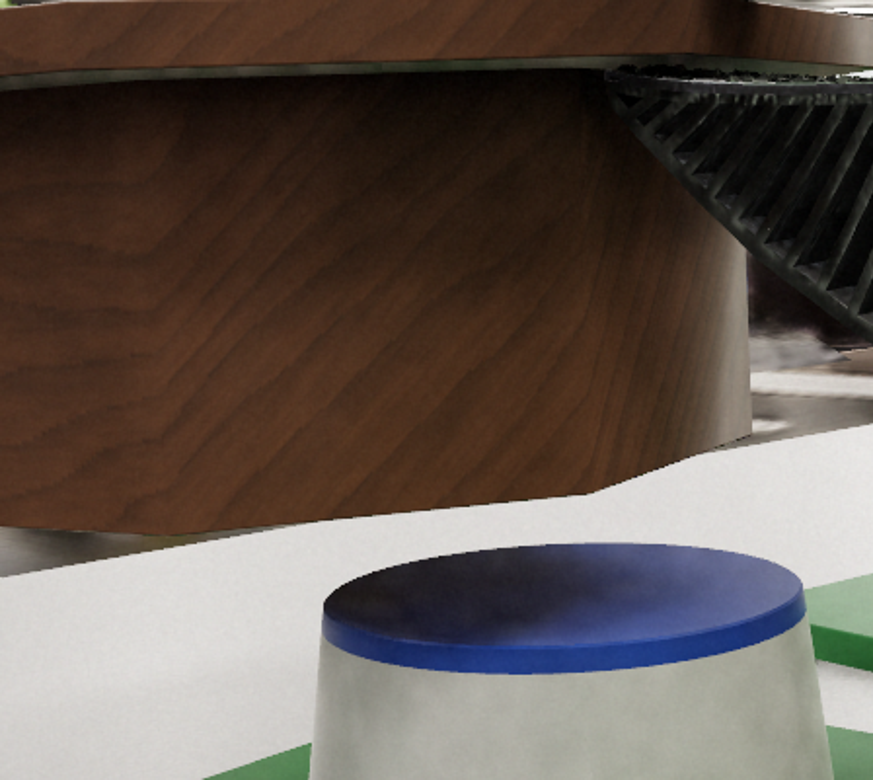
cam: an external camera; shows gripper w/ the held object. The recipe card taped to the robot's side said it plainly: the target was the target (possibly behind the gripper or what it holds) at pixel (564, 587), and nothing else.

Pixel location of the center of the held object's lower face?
(305, 451)
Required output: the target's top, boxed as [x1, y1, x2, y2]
[323, 541, 802, 645]
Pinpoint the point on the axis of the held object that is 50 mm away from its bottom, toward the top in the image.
(279, 50)
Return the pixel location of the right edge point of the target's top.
(801, 574)
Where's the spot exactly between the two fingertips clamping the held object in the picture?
(634, 44)
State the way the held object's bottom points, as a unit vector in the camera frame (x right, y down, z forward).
[0.05, 0.99, 0.11]
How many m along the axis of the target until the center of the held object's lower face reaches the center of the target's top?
0.017 m
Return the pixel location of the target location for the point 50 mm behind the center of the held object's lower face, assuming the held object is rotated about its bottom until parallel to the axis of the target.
(283, 50)
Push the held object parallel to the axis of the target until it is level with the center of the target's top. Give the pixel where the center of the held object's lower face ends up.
(312, 586)
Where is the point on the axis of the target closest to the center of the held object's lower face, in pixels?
(558, 449)
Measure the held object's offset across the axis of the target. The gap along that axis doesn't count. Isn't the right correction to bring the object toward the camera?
Yes
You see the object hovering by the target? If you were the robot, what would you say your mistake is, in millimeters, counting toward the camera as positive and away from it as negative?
-9 mm
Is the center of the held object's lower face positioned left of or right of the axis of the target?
Left
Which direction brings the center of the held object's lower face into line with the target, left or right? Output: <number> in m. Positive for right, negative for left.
0.031
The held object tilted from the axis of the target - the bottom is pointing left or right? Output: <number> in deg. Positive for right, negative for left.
1
